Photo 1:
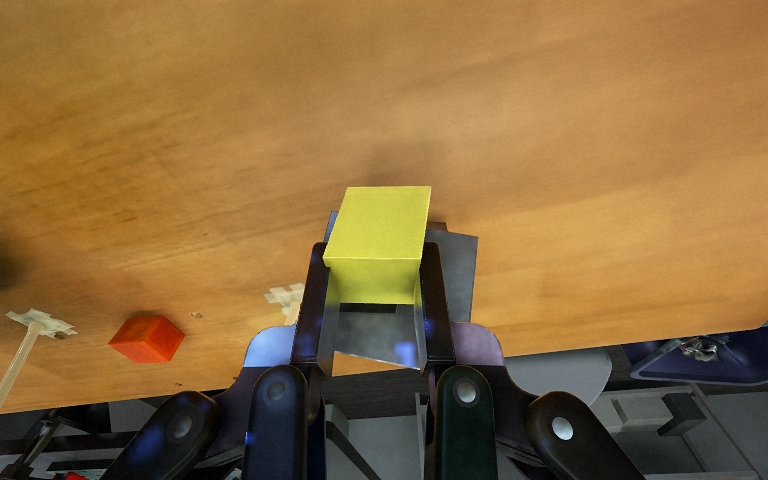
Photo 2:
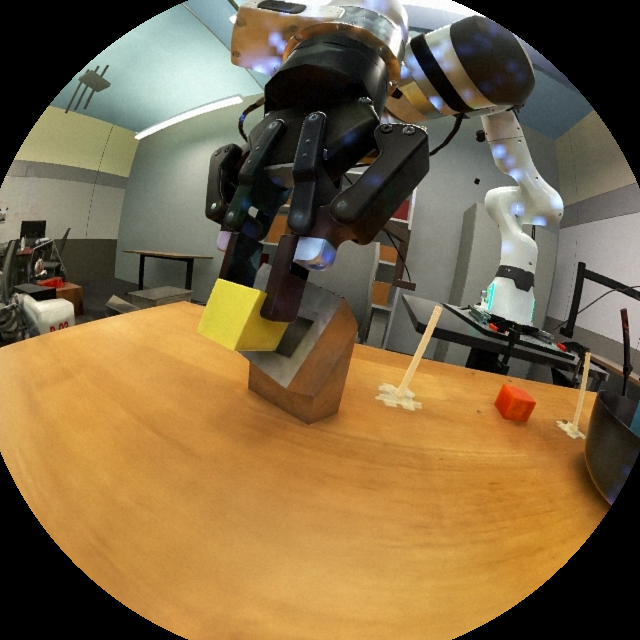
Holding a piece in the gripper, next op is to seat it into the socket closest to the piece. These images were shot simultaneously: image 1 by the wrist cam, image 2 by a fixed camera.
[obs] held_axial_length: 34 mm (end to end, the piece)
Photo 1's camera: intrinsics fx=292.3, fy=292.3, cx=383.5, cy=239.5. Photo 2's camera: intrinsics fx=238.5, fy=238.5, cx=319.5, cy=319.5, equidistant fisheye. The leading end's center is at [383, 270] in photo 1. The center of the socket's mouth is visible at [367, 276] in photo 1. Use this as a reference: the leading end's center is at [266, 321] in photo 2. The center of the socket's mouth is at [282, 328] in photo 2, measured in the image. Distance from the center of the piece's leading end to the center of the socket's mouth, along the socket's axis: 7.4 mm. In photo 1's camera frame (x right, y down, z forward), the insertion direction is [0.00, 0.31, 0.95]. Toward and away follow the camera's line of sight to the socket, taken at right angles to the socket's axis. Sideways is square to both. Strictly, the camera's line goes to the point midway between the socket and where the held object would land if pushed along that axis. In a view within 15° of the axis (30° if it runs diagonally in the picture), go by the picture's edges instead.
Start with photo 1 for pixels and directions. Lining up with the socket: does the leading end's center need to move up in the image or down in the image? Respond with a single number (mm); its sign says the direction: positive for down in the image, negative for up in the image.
+1
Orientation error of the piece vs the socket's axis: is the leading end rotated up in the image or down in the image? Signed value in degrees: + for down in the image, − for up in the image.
+15
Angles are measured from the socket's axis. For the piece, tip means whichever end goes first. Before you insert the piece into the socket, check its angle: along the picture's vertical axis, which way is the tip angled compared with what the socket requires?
Down
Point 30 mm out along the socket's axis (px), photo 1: [362, 258]
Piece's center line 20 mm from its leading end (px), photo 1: [382, 243]
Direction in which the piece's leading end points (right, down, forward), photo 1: [0.03, 0.56, 0.83]
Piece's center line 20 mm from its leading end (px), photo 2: [243, 317]
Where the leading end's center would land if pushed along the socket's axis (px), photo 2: [272, 326]
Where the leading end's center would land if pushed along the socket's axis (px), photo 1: [383, 274]
